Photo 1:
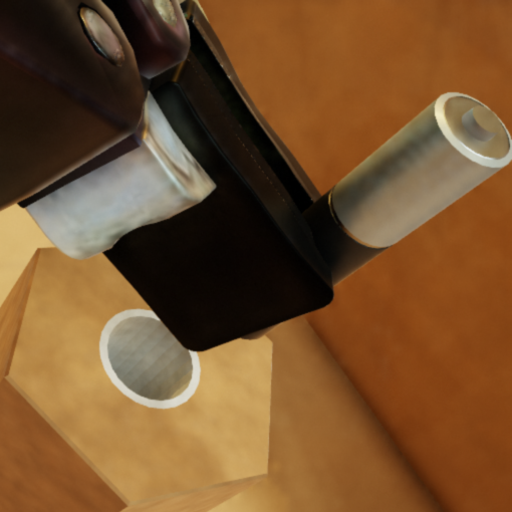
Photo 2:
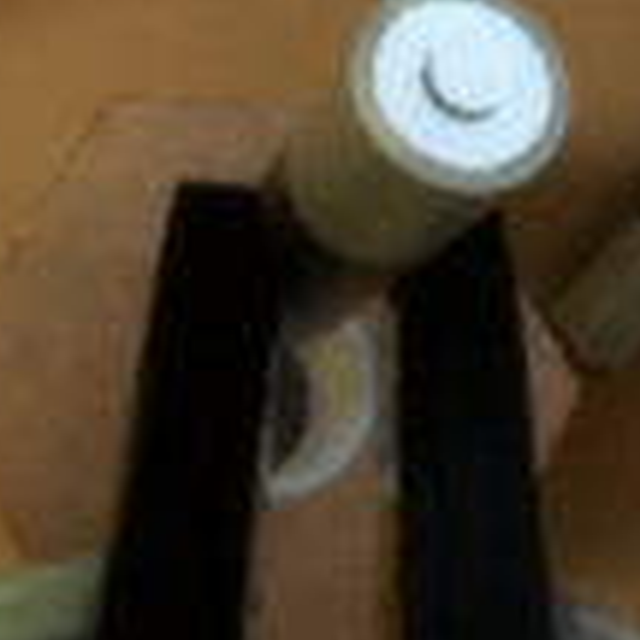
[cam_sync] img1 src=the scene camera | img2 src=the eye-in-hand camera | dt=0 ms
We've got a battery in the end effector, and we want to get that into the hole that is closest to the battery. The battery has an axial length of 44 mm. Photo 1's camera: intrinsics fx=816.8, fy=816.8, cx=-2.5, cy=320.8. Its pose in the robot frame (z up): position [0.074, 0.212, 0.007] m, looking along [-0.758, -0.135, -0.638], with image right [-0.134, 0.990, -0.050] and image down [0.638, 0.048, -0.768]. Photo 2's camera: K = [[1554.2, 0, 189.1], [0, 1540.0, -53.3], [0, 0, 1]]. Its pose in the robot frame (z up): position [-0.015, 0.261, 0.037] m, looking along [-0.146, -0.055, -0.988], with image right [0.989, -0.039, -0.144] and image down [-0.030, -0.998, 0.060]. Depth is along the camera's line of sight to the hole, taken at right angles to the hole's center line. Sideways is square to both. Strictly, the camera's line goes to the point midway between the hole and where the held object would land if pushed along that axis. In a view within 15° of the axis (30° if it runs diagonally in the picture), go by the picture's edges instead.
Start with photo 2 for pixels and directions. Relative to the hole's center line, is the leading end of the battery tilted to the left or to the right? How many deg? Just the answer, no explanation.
1° left

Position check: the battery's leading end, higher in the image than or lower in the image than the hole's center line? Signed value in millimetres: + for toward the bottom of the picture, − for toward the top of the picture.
-5.6

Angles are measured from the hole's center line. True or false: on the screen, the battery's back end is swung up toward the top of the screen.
True

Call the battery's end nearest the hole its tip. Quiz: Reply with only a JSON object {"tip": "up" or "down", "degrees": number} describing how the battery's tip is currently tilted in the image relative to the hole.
{"tip": "down", "degrees": 3}

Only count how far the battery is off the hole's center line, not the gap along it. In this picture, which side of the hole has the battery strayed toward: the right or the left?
It has strayed toward the left.

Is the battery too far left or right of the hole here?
left
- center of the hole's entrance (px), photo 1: (150, 357)
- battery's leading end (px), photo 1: (239, 310)
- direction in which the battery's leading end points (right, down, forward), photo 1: [-0.36, 0.46, 0.82]
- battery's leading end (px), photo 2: (287, 272)
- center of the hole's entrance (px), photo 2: (263, 376)
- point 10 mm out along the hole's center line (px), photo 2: (284, 364)
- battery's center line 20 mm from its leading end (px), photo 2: (351, 204)
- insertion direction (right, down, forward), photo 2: [-0.11, 0.35, 0.93]
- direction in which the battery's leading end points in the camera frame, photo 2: [-0.14, 0.40, 0.91]
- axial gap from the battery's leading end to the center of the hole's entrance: 17.7 mm
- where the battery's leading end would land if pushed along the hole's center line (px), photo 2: (249, 306)
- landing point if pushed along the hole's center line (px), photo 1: (181, 363)
